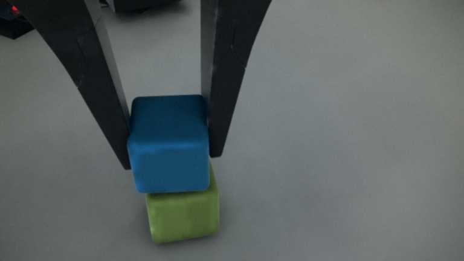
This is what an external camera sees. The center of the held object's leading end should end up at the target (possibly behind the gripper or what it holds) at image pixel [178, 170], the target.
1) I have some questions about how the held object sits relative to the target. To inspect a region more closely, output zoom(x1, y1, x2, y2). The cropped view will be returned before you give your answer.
zoom(110, 100, 240, 230)
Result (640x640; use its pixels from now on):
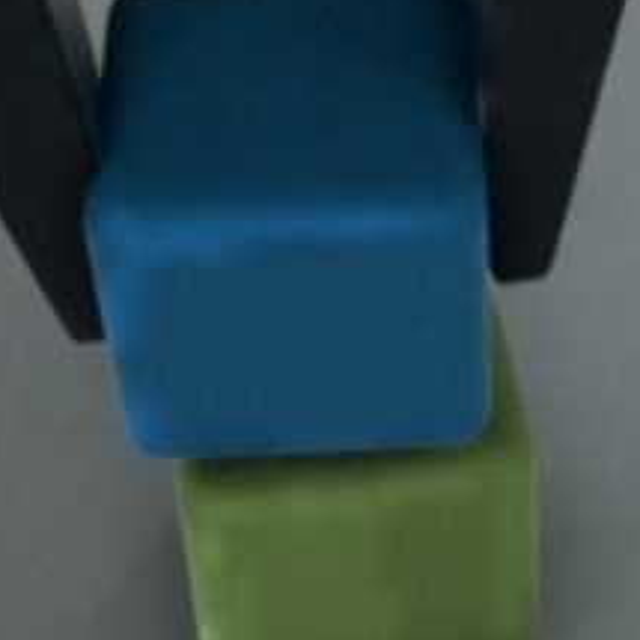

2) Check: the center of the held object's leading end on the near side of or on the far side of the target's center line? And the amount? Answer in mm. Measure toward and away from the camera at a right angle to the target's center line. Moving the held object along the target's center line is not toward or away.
far side, 0.6 mm

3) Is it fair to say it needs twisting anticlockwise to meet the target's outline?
Yes

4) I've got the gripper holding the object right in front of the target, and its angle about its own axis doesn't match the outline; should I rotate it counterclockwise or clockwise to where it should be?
Rotate it 8.0° counterclockwise.

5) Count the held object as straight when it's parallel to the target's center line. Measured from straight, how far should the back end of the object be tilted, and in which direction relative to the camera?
4.9°, away from the camera

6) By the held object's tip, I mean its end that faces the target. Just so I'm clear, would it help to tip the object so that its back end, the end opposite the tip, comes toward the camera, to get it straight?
No

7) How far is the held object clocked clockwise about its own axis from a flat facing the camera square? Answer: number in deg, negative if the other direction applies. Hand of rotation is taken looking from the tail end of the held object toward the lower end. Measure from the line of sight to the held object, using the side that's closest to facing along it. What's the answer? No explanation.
5.1

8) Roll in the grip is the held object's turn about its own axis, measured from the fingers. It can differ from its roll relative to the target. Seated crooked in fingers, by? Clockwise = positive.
+7.4°

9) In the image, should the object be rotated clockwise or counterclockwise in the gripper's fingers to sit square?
counterclockwise
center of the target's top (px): (337,347)
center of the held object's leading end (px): (312,333)
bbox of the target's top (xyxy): [159, 220, 531, 492]
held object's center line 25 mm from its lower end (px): (287,95)
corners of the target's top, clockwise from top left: (159,264), (471,220), (531,438), (184,492)
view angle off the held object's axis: 41.4°
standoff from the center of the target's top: 1.2 mm
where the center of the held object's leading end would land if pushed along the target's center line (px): (313,344)
